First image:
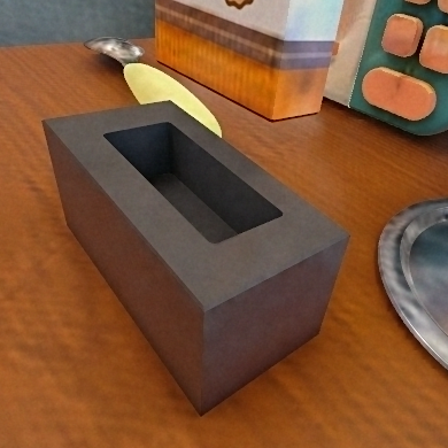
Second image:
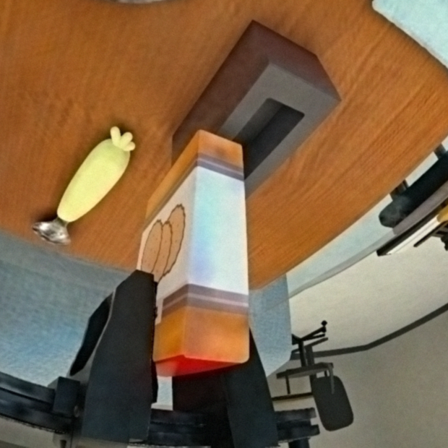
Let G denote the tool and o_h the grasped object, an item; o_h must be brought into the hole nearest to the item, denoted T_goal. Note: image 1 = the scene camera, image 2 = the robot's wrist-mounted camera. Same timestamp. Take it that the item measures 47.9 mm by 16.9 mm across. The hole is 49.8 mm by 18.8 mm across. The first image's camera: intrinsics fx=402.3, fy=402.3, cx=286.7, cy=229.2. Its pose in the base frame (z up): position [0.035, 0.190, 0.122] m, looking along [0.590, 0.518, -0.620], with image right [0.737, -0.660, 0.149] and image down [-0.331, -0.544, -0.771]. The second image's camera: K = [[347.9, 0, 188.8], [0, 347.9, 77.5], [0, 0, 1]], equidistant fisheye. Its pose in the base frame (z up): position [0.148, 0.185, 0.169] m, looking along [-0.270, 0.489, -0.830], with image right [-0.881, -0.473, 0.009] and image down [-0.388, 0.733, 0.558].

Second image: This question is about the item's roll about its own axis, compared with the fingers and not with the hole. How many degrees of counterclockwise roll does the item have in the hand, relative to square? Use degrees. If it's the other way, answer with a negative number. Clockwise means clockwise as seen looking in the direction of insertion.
3

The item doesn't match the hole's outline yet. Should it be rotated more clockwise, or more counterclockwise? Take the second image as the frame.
It should be rotated more clockwise.

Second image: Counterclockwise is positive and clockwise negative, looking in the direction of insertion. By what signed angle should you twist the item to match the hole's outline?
-3°

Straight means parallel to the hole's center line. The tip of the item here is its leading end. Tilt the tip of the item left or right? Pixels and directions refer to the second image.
Left

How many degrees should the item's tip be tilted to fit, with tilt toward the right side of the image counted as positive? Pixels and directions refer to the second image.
-4°

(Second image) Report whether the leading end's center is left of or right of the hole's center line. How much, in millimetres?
Left, 24.4 mm

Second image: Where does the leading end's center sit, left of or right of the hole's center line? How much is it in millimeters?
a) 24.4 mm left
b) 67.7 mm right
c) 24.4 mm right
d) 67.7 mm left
a

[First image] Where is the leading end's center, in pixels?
(232, 87)

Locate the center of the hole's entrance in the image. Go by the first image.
(186, 171)

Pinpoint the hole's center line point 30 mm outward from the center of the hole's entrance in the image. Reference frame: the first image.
(185, 33)

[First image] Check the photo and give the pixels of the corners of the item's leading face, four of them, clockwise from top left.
(154, 63), (204, 61), (320, 116), (271, 125)

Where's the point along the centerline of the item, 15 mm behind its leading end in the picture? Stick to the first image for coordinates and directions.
(237, 25)

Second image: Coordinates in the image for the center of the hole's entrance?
(250, 148)

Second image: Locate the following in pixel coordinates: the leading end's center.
(190, 174)

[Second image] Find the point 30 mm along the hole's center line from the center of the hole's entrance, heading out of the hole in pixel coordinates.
(262, 208)

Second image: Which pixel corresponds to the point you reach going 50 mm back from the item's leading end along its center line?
(179, 300)

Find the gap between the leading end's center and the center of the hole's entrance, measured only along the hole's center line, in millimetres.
12.5 mm

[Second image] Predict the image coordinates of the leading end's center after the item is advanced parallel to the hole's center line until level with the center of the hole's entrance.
(190, 151)

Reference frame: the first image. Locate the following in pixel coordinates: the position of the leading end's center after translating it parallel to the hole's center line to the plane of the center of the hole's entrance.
(229, 131)

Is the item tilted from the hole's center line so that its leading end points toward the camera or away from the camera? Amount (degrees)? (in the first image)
Toward, 4°

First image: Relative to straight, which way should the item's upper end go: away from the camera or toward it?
Its upper end should go toward the camera.

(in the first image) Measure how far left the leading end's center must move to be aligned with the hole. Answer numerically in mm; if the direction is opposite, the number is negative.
10.4

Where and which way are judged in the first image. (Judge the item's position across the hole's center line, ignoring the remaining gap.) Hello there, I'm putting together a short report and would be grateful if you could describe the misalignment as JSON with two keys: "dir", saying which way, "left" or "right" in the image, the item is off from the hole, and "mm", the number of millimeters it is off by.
{"dir": "right", "mm": 10.4}
